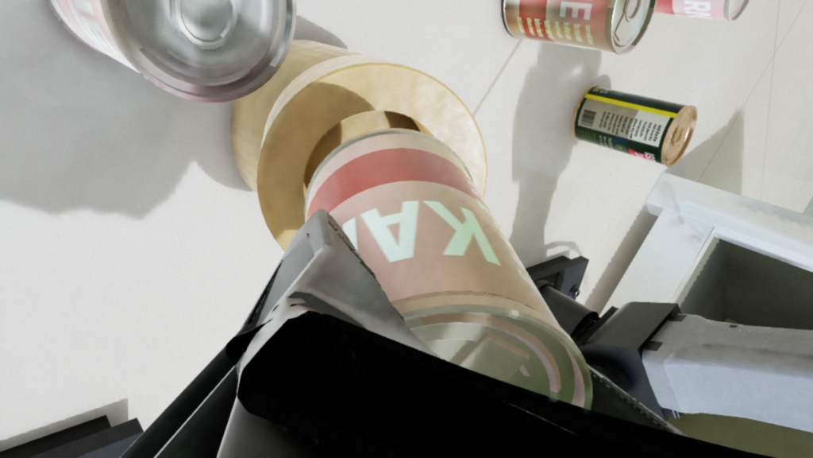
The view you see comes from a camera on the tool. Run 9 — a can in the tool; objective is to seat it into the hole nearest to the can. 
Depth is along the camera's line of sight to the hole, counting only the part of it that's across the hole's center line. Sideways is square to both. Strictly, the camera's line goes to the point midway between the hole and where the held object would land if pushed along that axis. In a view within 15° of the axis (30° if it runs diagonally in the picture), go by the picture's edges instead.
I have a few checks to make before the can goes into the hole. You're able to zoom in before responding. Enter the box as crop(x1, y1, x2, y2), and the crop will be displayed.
crop(130, 0, 570, 440)
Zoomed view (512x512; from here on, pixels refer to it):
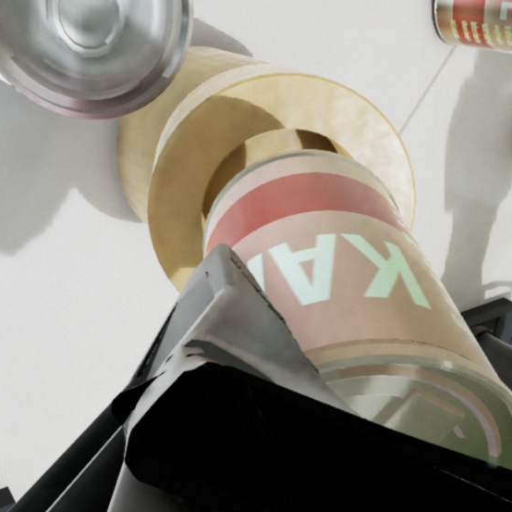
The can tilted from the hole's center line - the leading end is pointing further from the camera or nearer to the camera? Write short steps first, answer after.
Leading end at (304, 245)
50 mm back along its center line: (331, 364)
If it were straight, that would be at (357, 335)
The difference has a component of 13.1 px further from the camera
At about 4.35 px/mm, that's 13.1 / 4.35 = 3.0 mm
Its tail end leans asin(3.0 / 50) = 3° that way, so its leading end points nearer to the camera
Answer: nearer
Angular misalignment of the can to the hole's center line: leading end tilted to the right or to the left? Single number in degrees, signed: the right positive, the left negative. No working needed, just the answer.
+8
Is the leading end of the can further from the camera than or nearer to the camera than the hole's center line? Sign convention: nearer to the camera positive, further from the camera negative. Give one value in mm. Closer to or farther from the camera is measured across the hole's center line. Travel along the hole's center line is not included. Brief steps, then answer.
Leading end at (304, 245), hole at (289, 215)
Gap along the axis ≈ 32.7 mm
Pushed straight in, it lands at (283, 210)
Its miss has a component of 7.3 px nearer to the camera
Scale that way ≈ 2.94 px/mm
Offset = 7.3 / 2.94 = 2.5 mm
Answer: +2.5
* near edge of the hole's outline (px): (244, 141)
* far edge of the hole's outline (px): (327, 281)
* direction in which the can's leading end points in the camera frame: [-0.13, -0.49, 0.86]
